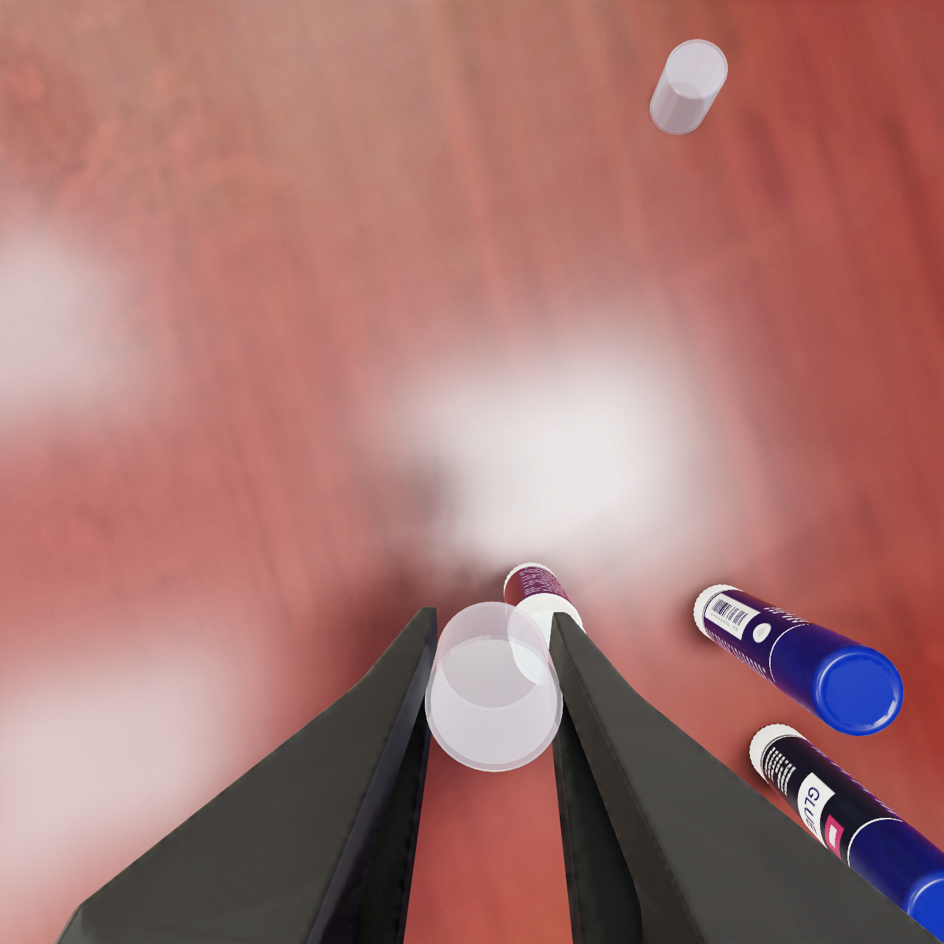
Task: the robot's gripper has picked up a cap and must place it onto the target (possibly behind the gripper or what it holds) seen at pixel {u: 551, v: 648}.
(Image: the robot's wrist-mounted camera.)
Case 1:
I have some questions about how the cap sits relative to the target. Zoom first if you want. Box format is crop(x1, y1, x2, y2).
crop(290, 400, 620, 730)
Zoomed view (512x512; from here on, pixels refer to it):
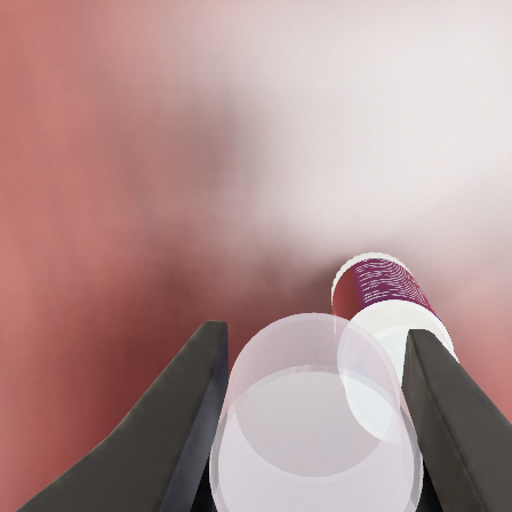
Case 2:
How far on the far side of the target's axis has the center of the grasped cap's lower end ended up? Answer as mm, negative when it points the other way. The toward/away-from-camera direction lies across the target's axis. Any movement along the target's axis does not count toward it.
-12.4
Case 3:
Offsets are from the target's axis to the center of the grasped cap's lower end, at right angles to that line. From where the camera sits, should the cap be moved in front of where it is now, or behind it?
behind
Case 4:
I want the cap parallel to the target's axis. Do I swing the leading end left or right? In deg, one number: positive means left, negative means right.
-0.5
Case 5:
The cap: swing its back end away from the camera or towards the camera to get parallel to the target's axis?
towards
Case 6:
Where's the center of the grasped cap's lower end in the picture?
(313, 398)
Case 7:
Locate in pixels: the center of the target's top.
(404, 386)
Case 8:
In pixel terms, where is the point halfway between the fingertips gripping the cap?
(315, 359)
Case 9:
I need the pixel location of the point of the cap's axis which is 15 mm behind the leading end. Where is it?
(314, 439)
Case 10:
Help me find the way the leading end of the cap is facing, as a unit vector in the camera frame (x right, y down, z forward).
[0.02, -0.02, 1.00]
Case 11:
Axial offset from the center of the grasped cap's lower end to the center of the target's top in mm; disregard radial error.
38.6 mm
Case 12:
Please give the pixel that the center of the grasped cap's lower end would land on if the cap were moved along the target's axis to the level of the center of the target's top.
(314, 334)
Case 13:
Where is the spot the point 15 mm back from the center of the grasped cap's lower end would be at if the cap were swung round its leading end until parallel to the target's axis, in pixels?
(313, 435)
